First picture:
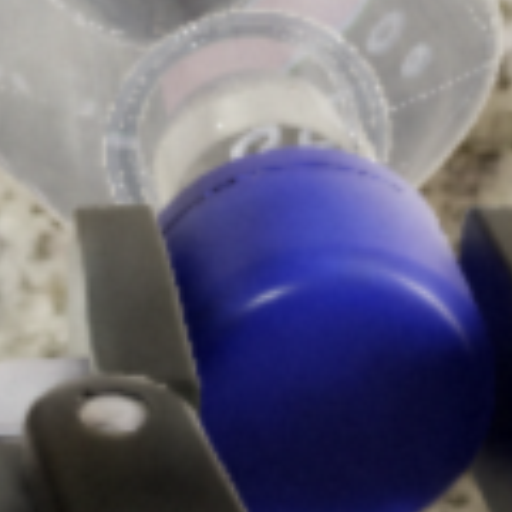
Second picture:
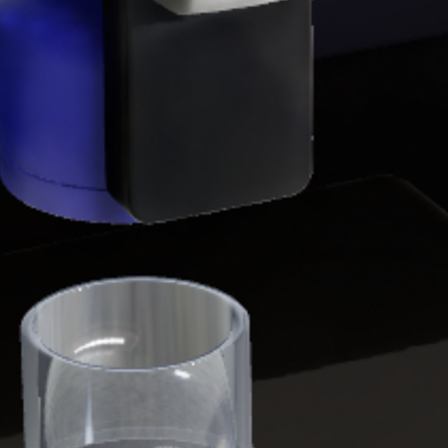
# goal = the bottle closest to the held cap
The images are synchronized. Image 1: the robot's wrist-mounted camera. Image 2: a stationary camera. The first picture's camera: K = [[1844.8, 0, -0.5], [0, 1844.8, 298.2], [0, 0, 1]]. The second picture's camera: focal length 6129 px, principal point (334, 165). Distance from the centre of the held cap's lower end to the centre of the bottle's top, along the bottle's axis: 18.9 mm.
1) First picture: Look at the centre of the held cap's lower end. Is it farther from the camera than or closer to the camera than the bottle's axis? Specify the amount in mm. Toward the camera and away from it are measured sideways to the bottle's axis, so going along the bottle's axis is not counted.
closer, 1.7 mm
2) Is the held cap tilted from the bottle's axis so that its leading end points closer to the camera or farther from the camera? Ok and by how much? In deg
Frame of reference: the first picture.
closer, 2.6°
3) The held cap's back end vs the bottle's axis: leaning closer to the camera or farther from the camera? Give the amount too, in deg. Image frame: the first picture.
farther, 2.6°
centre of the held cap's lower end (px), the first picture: (288, 291)
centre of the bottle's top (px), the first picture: (271, 222)
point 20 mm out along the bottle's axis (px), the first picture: (299, 310)
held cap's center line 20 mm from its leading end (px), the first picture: (323, 406)
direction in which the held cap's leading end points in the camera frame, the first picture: [-0.01, -0.49, 0.87]
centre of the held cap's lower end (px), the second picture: (139, 162)
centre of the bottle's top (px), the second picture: (135, 325)
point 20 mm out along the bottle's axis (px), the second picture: (130, 159)
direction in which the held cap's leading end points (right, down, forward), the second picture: [0.05, 0.90, 0.43]
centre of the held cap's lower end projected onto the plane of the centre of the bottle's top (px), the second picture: (143, 318)
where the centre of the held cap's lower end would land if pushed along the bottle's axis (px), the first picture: (262, 209)
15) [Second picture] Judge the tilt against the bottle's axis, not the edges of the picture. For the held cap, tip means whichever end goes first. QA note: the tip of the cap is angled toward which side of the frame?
Right
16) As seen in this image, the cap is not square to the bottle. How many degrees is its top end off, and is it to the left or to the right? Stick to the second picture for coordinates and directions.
2.1 degrees, to the left
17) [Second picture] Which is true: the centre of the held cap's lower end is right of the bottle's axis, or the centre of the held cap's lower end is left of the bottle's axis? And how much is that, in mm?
right, 1.0 mm
